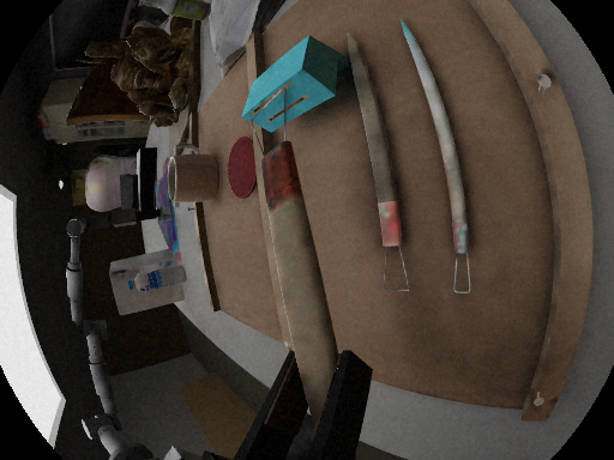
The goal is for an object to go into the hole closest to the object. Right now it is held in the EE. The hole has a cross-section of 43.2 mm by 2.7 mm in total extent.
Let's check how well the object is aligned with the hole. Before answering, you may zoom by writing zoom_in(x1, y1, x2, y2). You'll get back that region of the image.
zoom_in(70, 20, 400, 350)
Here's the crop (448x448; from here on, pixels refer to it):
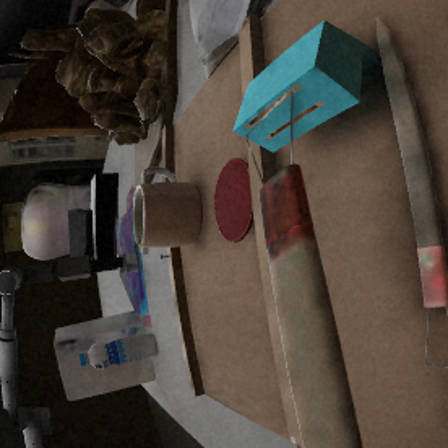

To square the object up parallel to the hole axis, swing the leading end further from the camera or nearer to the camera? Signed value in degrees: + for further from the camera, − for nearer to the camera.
-11

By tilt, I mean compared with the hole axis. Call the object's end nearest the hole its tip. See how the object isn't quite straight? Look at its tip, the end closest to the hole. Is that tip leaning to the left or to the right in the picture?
Left

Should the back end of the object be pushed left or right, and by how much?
Left, 16°

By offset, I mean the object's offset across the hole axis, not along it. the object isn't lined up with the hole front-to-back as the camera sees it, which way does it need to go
back, away from the camera

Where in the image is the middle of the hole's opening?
[270, 108]

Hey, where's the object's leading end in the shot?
[267, 113]

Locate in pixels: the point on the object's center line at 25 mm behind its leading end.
[272, 144]

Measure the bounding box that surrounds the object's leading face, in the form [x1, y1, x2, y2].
[245, 89, 291, 135]

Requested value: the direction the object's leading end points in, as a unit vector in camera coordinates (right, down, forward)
[-0.21, -0.94, 0.27]

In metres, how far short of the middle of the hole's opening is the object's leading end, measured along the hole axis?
0.007 m

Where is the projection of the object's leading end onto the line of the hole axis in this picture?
[267, 116]

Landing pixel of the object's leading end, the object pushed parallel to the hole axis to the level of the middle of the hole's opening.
[269, 104]

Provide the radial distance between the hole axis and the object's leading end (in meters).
0.003 m
